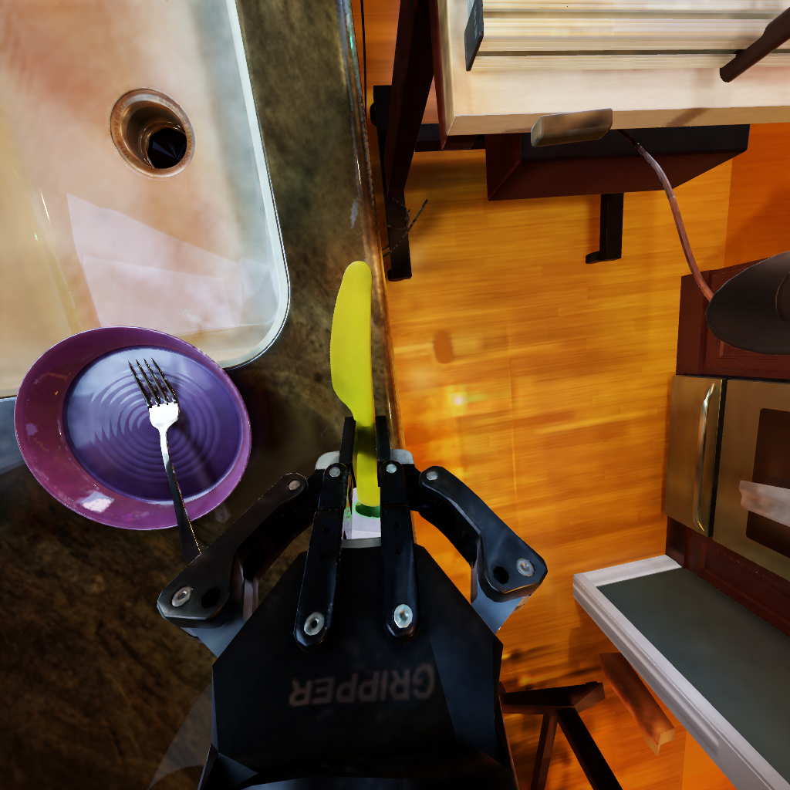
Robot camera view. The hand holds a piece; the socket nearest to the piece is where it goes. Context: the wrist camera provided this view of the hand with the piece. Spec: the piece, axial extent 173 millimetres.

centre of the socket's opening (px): (373, 508)
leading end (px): (372, 504)
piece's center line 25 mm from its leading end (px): (371, 484)
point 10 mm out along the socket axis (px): (374, 501)
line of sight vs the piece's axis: 34.2 deg
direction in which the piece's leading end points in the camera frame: [0.00, 0.83, 0.56]
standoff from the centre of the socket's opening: 11 mm
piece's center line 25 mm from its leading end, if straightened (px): (375, 485)
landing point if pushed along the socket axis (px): (371, 512)

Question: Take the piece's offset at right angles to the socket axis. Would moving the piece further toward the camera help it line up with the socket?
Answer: No

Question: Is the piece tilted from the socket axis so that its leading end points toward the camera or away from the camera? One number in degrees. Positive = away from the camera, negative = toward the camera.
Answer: -0.9

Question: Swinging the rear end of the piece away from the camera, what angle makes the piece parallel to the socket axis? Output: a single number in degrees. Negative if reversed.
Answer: -0.9

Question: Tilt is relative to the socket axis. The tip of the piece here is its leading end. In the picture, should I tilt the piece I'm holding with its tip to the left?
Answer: Yes

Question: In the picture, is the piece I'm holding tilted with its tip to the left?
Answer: No
